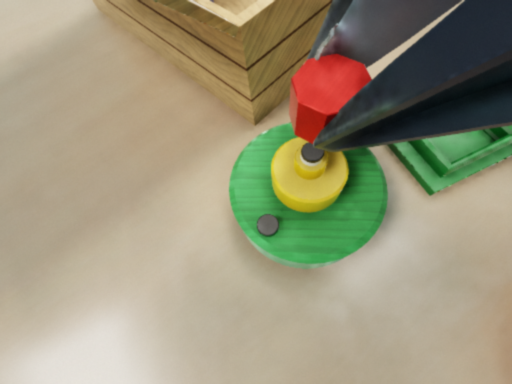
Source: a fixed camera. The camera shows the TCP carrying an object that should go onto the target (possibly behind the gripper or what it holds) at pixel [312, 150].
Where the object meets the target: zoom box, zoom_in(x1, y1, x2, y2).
zoom_in(270, 70, 390, 190)
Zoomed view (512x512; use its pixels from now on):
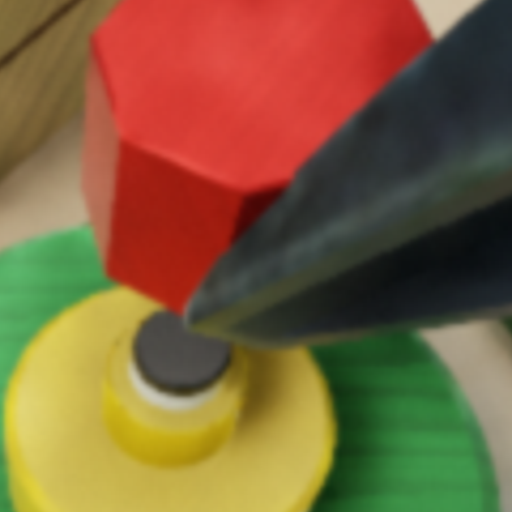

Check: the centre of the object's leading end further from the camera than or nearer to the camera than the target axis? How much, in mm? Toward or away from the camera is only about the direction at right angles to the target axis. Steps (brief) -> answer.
Leading end at (224, 210), target at (183, 345)
Gap along the axis ≈ 10.3 mm
Pushed straight on, it lands at (204, 292)
Its miss has a component of 56.1 px further from the camera
Scale that way ≈ 10.24 px/mm
Offset = 56.1 / 10.24 = 5.5 mm
So: 5.5 mm further

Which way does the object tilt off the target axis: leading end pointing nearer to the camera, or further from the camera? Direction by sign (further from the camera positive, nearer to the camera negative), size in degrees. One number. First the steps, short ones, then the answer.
If it were straight, the object would be seen about 40° from end-on
It's seen about 40° from end-on
Its tail end leans 40 - 40 = 0°
So: 0
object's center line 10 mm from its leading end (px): (251, 108)
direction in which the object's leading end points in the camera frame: [0.09, 0.38, 0.92]
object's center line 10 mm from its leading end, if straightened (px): (249, 108)
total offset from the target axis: 5.5 mm
